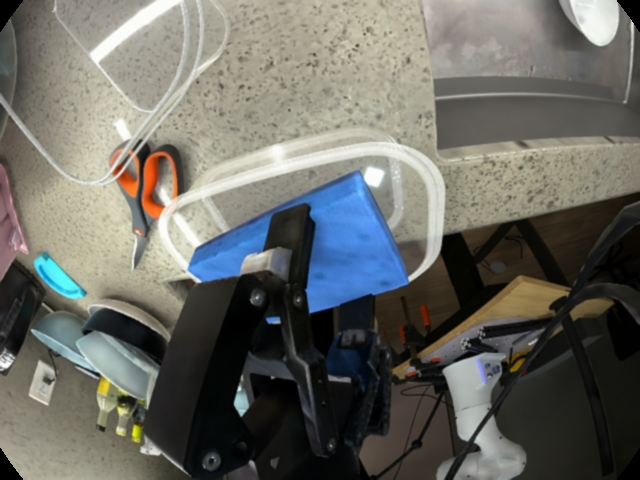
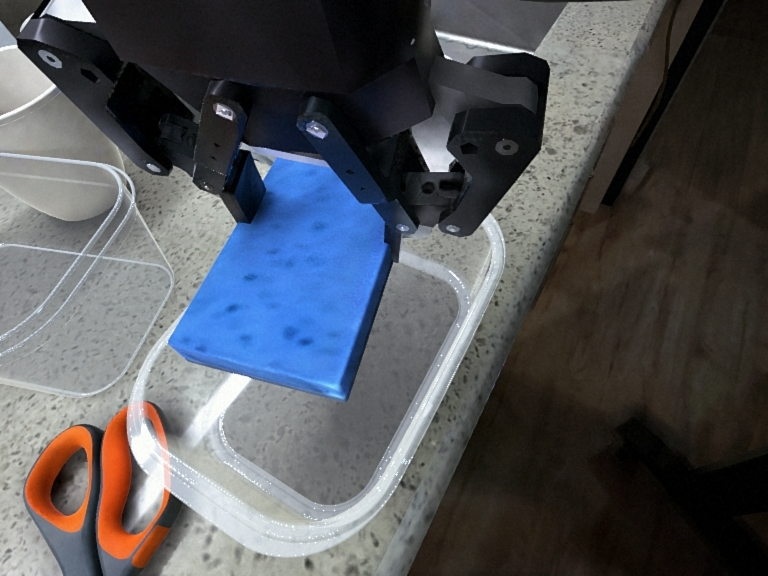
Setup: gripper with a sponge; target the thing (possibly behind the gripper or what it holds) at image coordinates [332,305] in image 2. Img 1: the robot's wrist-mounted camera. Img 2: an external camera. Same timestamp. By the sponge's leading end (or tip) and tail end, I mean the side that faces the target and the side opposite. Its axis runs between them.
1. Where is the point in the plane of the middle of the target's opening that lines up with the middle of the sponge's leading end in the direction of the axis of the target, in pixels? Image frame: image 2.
[316, 287]

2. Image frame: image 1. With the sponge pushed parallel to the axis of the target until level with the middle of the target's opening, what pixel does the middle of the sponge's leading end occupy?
[299, 239]

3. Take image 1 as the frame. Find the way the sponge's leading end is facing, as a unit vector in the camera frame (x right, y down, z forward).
[0.00, -0.71, 0.70]

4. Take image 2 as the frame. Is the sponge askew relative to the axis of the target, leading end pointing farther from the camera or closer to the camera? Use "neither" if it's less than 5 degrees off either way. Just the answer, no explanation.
neither

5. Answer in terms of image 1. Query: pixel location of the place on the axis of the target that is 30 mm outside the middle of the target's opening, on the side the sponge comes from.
[295, 291]

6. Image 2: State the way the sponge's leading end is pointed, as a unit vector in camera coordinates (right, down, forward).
[0.06, 0.54, 0.84]

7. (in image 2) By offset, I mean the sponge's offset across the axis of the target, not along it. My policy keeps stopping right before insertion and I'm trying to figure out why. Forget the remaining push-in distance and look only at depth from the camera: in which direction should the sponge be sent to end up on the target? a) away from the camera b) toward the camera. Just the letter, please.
b

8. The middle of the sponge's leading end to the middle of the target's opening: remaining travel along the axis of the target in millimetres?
11.7 mm

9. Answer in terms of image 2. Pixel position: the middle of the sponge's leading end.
[311, 274]

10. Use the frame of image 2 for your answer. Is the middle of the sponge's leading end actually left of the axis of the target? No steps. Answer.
yes

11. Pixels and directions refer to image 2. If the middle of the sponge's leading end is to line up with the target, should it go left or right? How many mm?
right, 4.4 mm

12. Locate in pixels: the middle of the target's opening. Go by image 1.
[297, 253]

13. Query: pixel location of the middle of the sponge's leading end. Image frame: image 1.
[298, 253]

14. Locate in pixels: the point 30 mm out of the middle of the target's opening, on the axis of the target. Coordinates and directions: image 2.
[320, 269]

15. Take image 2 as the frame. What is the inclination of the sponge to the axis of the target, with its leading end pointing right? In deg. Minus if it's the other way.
0

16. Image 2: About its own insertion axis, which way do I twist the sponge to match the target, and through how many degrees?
Clockwise, through 14 degrees.

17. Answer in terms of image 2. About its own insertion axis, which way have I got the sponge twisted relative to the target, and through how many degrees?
Counterclockwise, through 14 degrees.

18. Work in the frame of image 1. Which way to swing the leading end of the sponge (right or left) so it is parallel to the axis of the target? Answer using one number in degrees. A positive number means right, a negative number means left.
0
